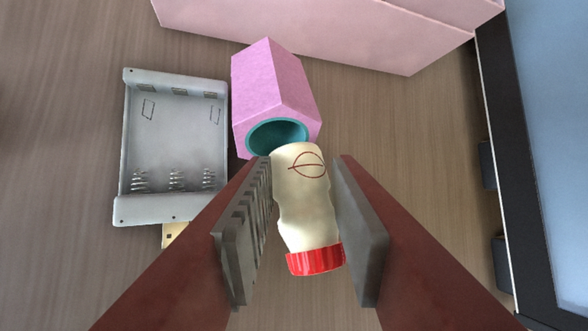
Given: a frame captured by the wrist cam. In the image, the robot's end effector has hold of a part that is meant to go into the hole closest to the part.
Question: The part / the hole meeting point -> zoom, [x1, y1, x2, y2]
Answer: [180, 60, 420, 300]
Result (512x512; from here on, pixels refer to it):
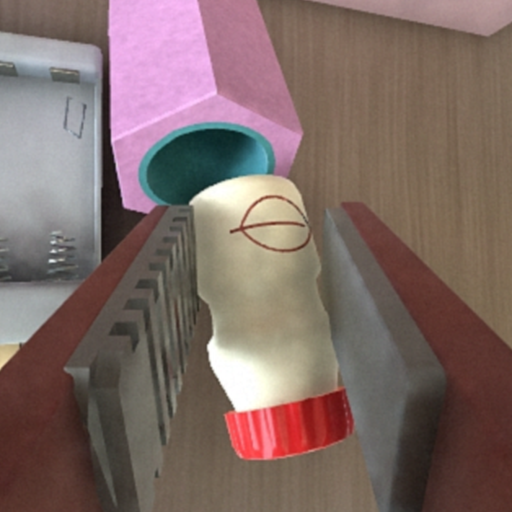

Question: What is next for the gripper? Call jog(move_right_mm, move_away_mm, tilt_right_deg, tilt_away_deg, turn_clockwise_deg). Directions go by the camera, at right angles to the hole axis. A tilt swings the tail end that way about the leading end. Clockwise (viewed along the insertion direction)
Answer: jog(-5.4, -3.6, -1, -10, 0)
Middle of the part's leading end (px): (241, 198)
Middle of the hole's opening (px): (208, 174)
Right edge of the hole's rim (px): (269, 162)
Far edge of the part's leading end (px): (243, 219)
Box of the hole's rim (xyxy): [146, 128, 267, 209]
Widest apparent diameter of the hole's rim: 123 px
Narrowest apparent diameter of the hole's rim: 79 px
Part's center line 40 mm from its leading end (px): (289, 413)
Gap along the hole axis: 4.9 mm
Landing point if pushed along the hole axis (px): (236, 179)
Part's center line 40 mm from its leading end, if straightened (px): (287, 414)
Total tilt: 10°
